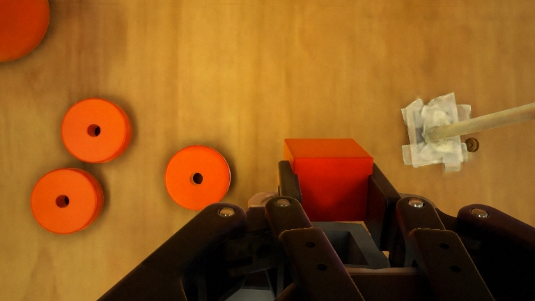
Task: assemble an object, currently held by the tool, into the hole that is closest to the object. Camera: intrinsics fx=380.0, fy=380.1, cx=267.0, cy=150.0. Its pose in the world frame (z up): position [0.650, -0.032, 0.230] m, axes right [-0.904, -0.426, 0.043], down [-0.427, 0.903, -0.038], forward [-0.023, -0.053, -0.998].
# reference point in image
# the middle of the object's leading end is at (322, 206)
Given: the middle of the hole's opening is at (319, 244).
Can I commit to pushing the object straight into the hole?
Not yet. Tilt the object's rear end 2.6 degrees to the right and 6.4 degrees away from the viewer, pivoting on its leading end. Shift the object 7.5 mm toward the viewer. Then push it straight in.
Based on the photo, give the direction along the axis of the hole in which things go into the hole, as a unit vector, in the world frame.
[-0.35, 0.91, -0.21]
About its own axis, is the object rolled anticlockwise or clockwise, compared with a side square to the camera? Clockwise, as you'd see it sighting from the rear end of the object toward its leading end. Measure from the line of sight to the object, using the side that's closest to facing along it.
anticlockwise
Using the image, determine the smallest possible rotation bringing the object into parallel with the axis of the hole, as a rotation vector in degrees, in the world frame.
[6, 1, -4]
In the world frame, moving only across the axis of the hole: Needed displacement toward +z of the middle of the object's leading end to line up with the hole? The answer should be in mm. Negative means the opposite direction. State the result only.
7.2
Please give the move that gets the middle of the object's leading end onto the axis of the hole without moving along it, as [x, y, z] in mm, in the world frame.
[0.5, 1.9, 7.2]
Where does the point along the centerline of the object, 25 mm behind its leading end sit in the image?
(325, 153)
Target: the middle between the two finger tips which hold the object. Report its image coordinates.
(324, 180)
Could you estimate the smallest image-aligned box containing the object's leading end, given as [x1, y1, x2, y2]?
[282, 192, 370, 223]
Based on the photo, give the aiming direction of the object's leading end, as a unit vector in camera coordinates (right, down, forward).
[-0.01, 0.96, 0.27]
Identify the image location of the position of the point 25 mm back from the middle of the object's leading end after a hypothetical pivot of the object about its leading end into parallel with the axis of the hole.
(328, 152)
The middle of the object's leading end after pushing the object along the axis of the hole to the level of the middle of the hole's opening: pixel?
(319, 237)
